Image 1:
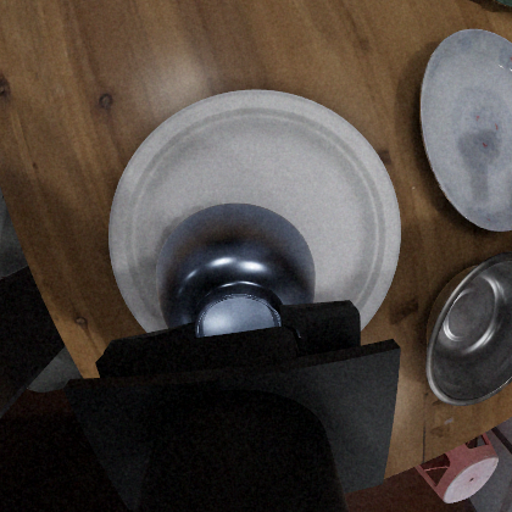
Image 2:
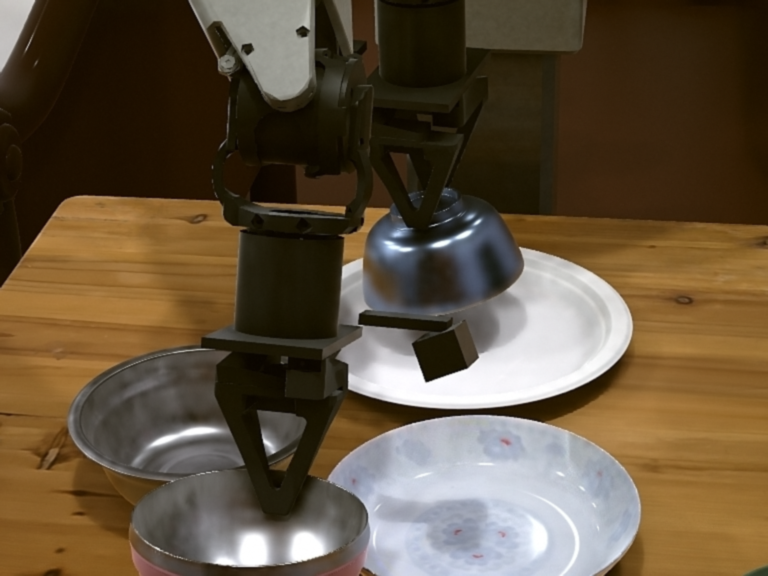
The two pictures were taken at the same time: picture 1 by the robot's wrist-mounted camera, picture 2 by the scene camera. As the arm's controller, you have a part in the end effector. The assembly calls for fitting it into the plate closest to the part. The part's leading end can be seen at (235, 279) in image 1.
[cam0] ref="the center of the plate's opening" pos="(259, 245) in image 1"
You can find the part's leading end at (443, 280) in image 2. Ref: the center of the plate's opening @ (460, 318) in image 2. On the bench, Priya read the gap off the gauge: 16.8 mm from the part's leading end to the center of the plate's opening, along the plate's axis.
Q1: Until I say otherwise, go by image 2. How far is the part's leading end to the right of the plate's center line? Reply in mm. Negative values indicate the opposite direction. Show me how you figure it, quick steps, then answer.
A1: Leading end at (443, 280), plate at (460, 318)
Gap along the axis ≈ 16.8 mm
Pushed straight in, it lands at (444, 301)
Its miss has a component of 16.9 px to the left
Scale that way ≈ 1.45 px/mm
Offset = 16.9 / 1.45 = 11.7 mm
Final answer: -11.7

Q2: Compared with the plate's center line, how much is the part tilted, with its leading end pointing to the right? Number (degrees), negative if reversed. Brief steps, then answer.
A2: Leading end at (443, 280)
30 mm back along its center line: (434, 241)
If it were straight, that would be at (443, 241)
The difference has a component of 9.0 px to the left
At about 1.46 px/mm, that's 9.0 / 1.46 = 6.2 mm
Its tail end leans asin(6.2 / 30) = 12° that way, so its leading end points to the right
Final answer: 12

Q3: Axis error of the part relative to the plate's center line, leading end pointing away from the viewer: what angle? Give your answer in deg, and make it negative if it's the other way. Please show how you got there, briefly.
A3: Leading end at (443, 280)
30 mm back along its center line: (434, 241)
If it were straight, that would be at (443, 241)
The difference has a component of 1.1 px away from the viewer
At about 0.65 px/mm, that's 1.1 / 0.65 = 1.7 mm
Its tail end leans asin(1.7 / 30) = 3° that way, so its leading end points toward the viewer
Final answer: -3

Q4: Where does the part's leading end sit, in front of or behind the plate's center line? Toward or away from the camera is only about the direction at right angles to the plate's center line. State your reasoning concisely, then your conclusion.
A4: Image 2: leading end at (443, 280), plate at (460, 318)
Image 1: leading end at (235, 279), plate at (259, 245)
Let g be the gap along the axis, d the offset away from image 2's camera, and s the offset to the right in image 2
s ≈ -11.7 mm
In image 2 it looks 26.6 mm out along the axis: 0.87 g + 0.49 d = 26.6
In image 1 it looks -22.7 mm across the axis (right is positive): -0.99 d - 0.14 s = -22.7
Solving: g = 16.7 mm, d = 24.6 mm
Final answer: Behind

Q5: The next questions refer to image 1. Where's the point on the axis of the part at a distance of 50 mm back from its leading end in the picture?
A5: (238, 320)

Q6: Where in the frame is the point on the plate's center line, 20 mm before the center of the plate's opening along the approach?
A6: (260, 251)

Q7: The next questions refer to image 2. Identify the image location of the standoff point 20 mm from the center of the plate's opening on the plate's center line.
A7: (460, 293)

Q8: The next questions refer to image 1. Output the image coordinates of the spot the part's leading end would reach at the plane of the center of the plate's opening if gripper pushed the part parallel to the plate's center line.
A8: (235, 272)

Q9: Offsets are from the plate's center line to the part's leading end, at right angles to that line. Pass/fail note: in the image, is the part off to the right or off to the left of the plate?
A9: Off to the left

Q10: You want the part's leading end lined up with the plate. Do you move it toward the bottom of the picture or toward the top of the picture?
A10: Up

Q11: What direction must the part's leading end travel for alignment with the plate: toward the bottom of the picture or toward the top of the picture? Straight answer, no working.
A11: Up
